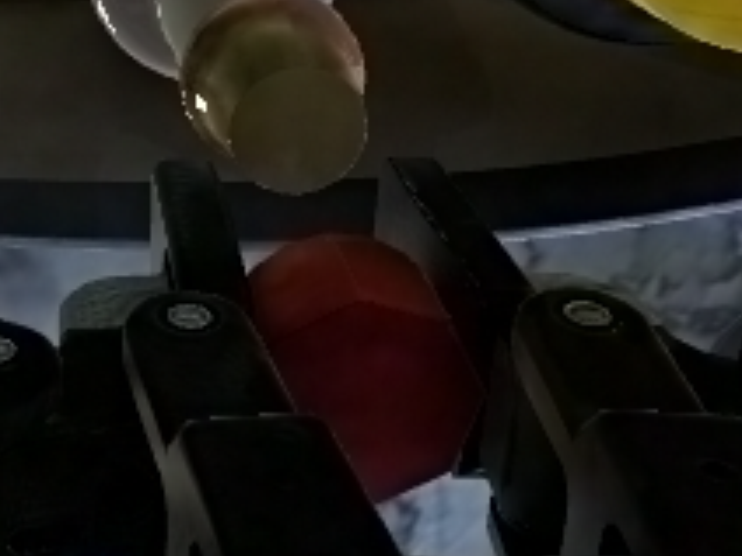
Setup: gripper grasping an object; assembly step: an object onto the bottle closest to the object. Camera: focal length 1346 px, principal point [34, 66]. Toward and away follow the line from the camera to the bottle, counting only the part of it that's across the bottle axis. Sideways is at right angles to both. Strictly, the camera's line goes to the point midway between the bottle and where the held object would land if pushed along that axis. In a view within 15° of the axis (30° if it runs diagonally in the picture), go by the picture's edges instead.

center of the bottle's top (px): [298, 131]
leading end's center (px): [331, 331]
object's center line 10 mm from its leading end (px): [353, 381]
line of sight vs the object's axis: 32 degrees
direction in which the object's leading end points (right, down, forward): [-0.01, -0.32, 0.95]
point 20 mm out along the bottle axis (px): [331, 196]
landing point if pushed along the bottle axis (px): [276, 196]
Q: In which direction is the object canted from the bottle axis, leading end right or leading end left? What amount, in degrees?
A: 0 degrees
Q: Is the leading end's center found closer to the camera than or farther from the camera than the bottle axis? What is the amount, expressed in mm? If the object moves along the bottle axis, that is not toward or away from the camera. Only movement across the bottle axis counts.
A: farther, 7.4 mm
